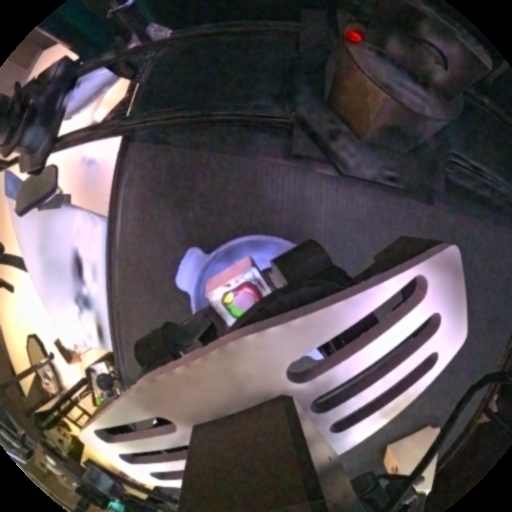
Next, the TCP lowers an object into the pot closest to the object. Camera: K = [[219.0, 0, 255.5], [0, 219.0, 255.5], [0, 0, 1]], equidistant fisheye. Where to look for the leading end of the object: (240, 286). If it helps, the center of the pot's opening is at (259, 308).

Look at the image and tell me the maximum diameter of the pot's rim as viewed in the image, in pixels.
132
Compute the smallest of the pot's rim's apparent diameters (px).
125
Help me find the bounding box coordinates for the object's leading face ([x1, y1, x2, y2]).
[205, 254, 273, 314]
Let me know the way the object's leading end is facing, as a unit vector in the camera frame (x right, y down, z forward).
[-0.16, -0.34, 0.93]
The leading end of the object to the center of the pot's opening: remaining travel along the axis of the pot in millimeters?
Hard to tell at this size: roughly 1 to 20 mm. A closer look would settle it.
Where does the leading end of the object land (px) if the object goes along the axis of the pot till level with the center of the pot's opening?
(242, 283)
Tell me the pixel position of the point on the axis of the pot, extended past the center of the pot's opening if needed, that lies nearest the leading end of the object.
(258, 313)
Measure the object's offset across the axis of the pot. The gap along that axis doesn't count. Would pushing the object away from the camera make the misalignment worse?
No
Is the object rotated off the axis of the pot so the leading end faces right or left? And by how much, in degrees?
18 deg left
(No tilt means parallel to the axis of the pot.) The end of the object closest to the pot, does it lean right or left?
It leans left.
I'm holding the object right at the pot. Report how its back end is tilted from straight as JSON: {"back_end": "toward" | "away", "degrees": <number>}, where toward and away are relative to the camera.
{"back_end": "away", "degrees": 9}
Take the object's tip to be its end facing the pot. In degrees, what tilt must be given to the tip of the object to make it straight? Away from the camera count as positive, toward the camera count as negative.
+9°
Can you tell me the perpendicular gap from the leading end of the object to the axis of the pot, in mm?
26
